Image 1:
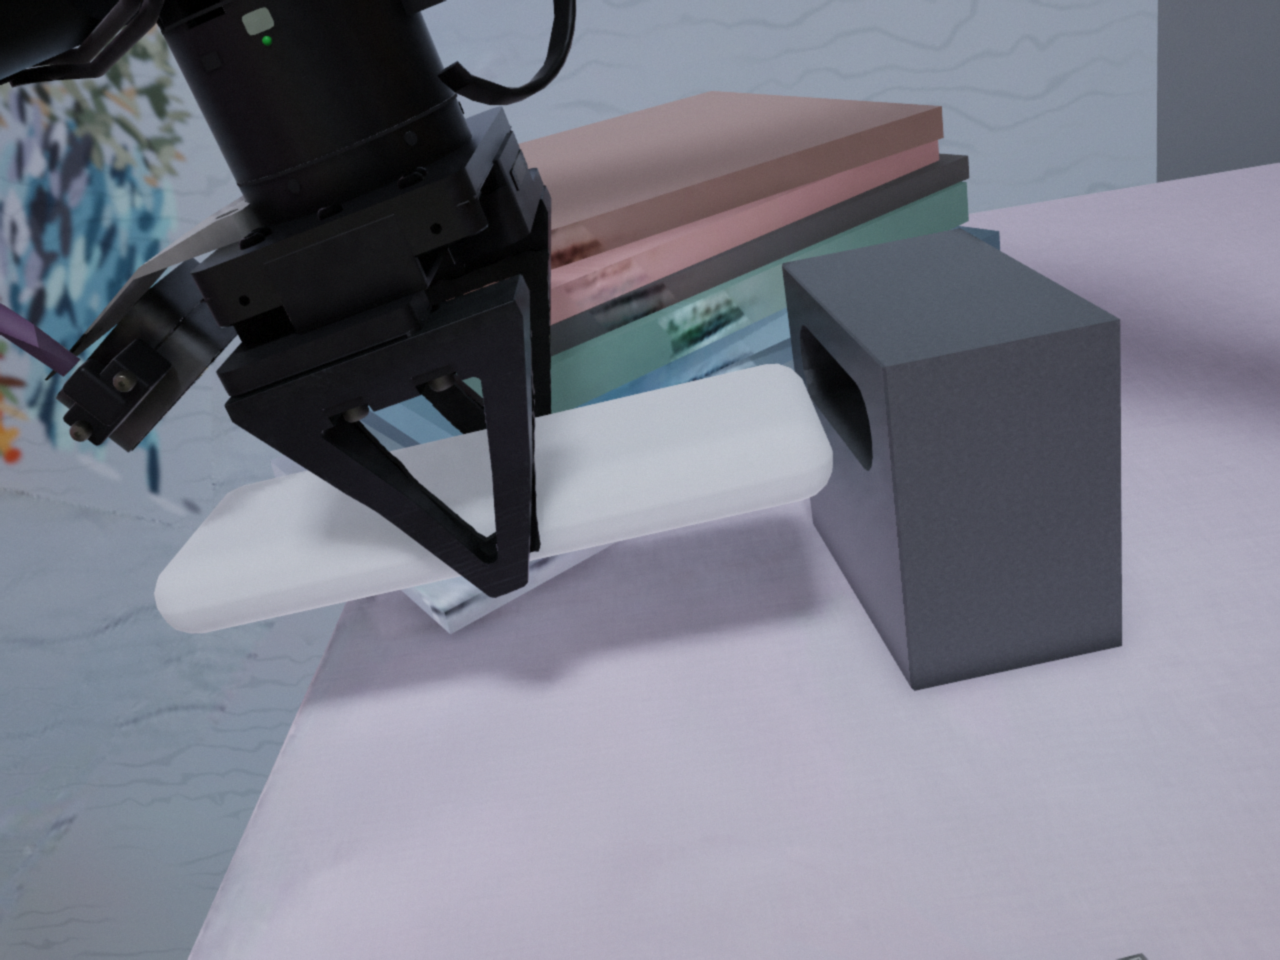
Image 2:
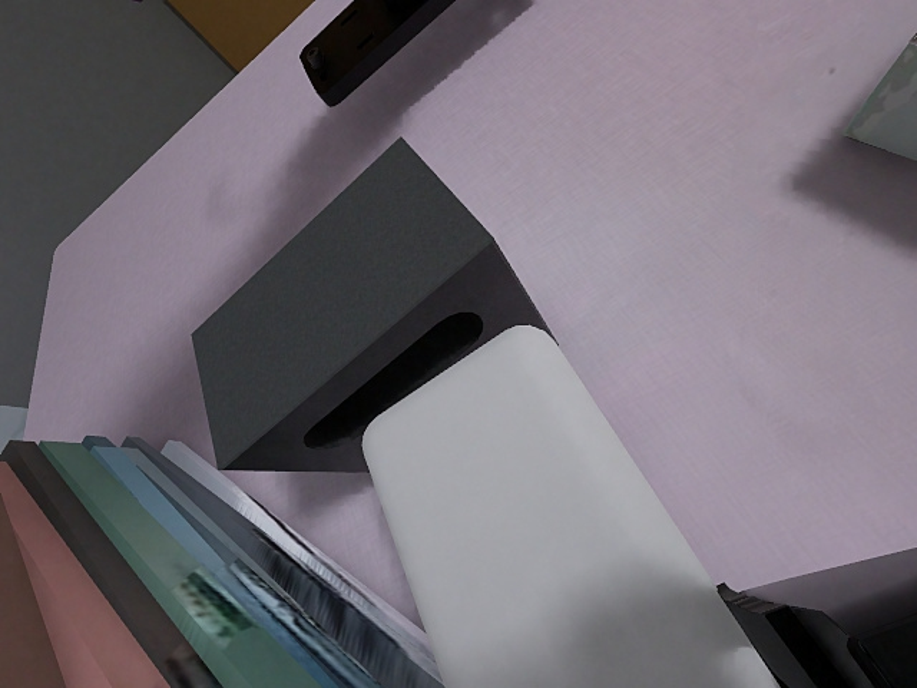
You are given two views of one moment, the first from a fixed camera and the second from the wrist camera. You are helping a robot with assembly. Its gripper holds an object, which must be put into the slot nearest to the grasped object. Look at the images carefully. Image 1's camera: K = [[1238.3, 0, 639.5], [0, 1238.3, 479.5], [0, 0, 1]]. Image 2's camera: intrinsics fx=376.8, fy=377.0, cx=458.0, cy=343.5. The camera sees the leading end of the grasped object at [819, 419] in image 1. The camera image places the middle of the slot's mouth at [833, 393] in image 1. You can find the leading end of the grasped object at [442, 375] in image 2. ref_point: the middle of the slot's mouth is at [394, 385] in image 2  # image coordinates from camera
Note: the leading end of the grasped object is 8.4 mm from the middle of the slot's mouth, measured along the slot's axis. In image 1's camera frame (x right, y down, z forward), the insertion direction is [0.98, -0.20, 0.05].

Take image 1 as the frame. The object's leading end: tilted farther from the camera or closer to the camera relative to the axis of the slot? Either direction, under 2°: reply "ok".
Closer
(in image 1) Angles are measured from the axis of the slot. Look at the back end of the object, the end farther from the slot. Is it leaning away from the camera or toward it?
Away
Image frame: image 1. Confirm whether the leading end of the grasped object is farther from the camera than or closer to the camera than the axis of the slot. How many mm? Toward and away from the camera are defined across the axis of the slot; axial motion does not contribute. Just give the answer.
14.8 mm closer
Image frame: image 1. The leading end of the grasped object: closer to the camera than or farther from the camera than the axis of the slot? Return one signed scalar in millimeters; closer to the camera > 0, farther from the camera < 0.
14.8
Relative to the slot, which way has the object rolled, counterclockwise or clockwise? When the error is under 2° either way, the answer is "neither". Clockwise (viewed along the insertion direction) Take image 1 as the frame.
Counterclockwise
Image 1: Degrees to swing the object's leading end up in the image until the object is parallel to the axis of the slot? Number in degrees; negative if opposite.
-1
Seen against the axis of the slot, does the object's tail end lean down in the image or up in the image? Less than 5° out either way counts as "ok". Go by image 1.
ok
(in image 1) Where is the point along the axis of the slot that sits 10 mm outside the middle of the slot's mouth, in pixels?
[798, 400]
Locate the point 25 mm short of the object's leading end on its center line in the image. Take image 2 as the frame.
[477, 448]
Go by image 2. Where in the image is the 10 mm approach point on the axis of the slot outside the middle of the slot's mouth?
[407, 409]
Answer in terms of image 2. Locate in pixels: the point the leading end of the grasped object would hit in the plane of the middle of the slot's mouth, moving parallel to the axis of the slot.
[430, 356]
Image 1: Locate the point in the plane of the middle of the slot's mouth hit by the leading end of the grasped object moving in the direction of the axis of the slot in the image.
[849, 413]
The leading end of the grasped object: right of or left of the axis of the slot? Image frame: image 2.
Right
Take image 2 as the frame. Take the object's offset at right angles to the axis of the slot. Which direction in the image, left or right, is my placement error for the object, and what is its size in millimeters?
Right, 15.2 mm
